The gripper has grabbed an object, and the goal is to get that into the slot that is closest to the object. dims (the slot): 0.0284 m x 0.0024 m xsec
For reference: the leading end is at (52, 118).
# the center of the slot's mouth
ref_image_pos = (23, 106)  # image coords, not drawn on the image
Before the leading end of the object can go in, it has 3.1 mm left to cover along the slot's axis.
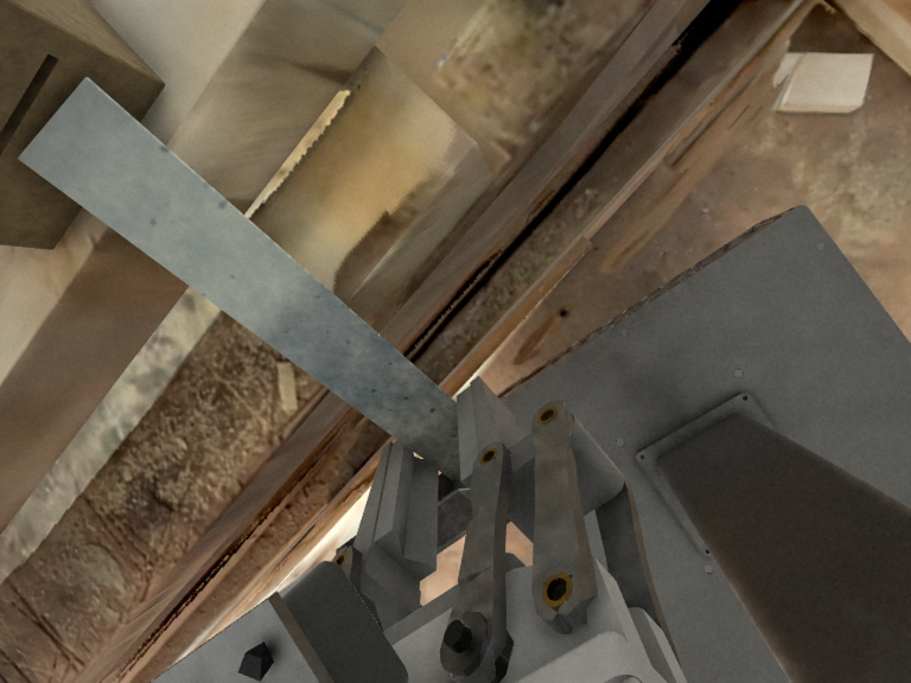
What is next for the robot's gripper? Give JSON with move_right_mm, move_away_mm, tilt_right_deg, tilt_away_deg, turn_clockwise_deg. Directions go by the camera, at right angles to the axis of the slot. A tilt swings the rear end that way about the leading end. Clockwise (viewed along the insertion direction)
{"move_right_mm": -3.0, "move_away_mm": -3.0, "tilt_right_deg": -12, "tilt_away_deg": -34, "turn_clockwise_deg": 0}
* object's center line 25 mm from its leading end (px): (149, 197)
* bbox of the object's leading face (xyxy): [17, 77, 88, 158]
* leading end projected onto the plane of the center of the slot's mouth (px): (44, 110)
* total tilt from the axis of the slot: 36°
